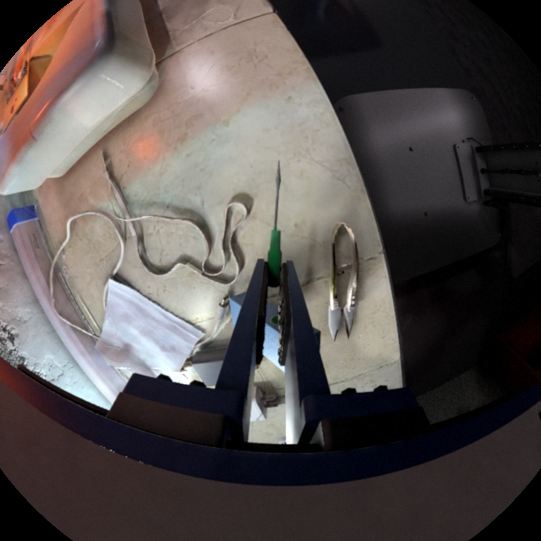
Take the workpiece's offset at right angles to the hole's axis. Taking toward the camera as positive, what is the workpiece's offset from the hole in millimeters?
5.6 mm
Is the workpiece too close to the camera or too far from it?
Too close
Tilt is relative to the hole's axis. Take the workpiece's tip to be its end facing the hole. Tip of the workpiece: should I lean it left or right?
Right.
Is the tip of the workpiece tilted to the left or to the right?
The tip is tilted to the left.
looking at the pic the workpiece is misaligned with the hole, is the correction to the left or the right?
to the right
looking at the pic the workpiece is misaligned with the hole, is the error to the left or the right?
to the left
